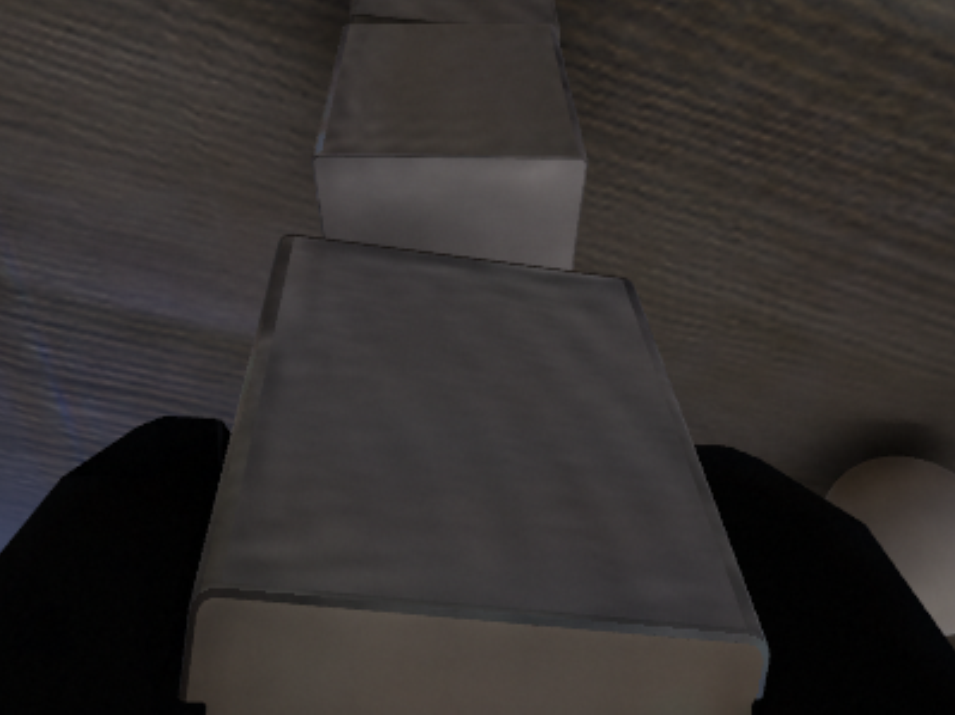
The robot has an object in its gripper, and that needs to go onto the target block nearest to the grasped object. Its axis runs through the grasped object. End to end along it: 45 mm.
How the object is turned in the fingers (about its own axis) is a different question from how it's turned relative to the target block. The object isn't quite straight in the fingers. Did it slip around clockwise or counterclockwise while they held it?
It slipped around clockwise, 4 degrees.

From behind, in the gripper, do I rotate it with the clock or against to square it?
against

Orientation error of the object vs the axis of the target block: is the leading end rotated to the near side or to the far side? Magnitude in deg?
far side, 11°

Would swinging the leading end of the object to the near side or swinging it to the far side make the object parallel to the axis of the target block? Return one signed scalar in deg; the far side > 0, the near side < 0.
-11

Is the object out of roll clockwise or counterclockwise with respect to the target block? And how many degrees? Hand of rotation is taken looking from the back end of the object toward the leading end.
clockwise, 7°

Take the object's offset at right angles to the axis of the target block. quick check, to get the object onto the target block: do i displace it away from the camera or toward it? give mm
away from the camera, 6.3 mm

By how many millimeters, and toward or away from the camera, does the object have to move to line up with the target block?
6.3 mm away from the camera.
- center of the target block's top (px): [450, 251]
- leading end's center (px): [440, 385]
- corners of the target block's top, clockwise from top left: [309, 154], [590, 157], [568, 333], [333, 329]
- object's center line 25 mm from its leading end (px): [431, 657]

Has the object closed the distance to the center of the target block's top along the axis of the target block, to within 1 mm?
no
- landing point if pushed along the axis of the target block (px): [447, 212]
